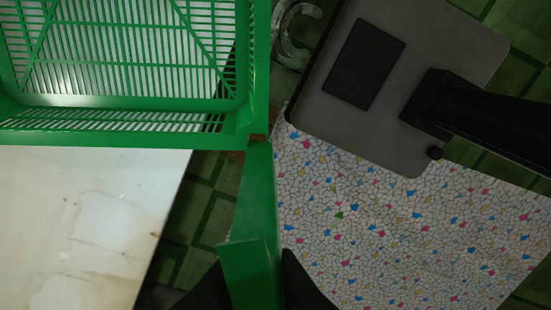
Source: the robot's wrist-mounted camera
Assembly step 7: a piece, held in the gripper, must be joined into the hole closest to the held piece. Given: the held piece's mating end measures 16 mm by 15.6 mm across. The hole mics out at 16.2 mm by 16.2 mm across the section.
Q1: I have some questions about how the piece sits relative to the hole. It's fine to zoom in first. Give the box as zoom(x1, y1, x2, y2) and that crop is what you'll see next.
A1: zoom(210, 110, 310, 210)
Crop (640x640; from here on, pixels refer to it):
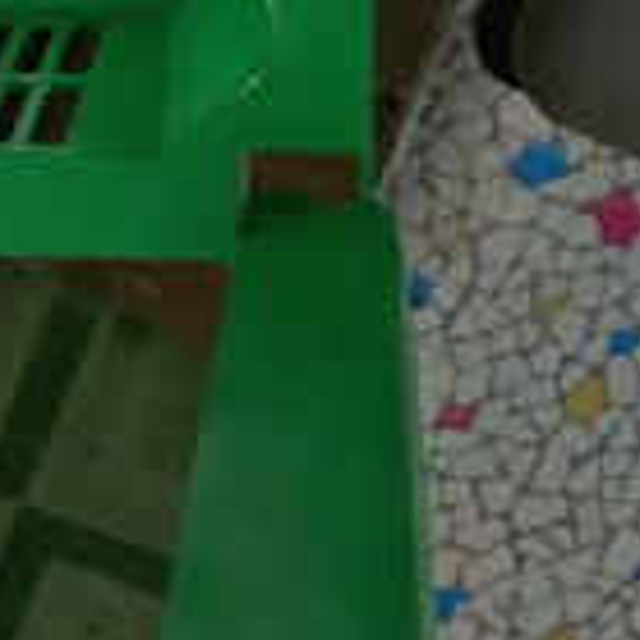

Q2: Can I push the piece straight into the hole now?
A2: No. Twist the piece 11° clockwise, as seen from its rear end. Move the piece 4.5 mm left and 5.0 mm closer to the camera. Then push it straight in.
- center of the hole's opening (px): (299, 212)
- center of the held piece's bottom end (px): (331, 263)
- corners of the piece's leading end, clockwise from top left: (259, 215), (382, 197), (401, 309), (281, 327)
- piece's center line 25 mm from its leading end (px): (327, 338)
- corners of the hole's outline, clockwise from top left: (236, 150), (363, 154), (360, 271), (236, 268)
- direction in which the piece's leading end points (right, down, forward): [-0.03, -0.36, 0.93]
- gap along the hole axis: 4.8 mm
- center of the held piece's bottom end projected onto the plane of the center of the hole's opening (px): (331, 250)
